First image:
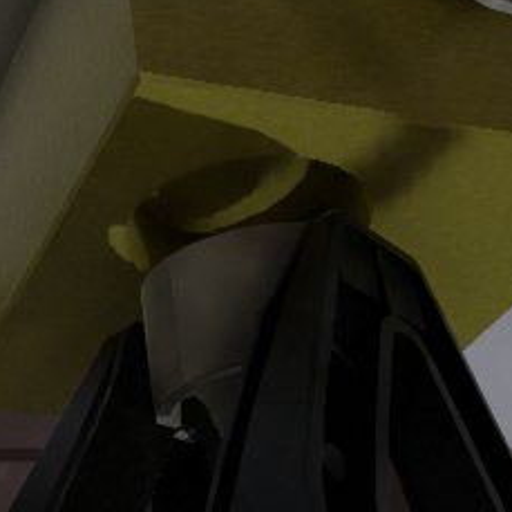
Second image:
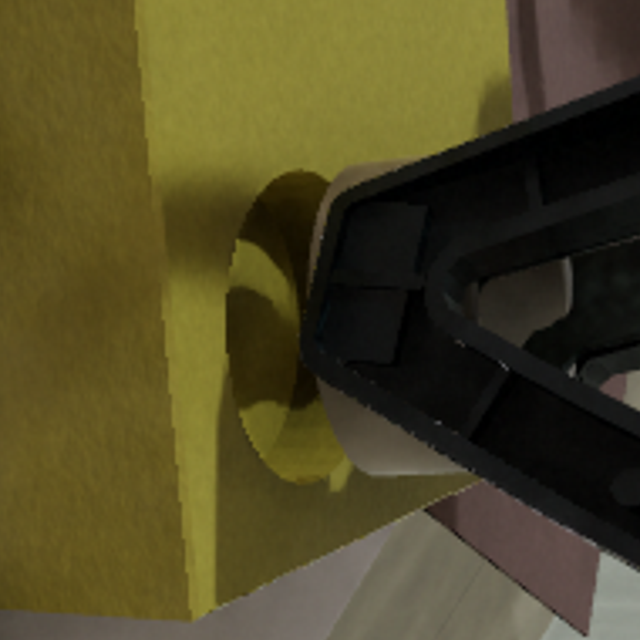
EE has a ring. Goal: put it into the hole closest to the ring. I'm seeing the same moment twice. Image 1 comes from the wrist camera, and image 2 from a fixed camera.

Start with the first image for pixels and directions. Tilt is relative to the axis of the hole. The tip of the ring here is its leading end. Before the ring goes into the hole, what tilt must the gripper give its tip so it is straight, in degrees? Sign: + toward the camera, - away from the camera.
-6°
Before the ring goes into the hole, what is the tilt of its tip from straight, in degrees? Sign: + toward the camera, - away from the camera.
+6°
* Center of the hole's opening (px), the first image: (248, 228)
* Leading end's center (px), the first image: (266, 280)
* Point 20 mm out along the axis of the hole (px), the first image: (277, 404)
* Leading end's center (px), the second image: (371, 320)
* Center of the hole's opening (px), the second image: (305, 327)
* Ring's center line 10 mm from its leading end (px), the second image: (489, 310)
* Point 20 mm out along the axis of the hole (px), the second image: (530, 321)
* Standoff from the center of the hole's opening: 6.6 mm
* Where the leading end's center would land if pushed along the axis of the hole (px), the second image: (300, 322)
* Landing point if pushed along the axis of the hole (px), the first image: (256, 225)
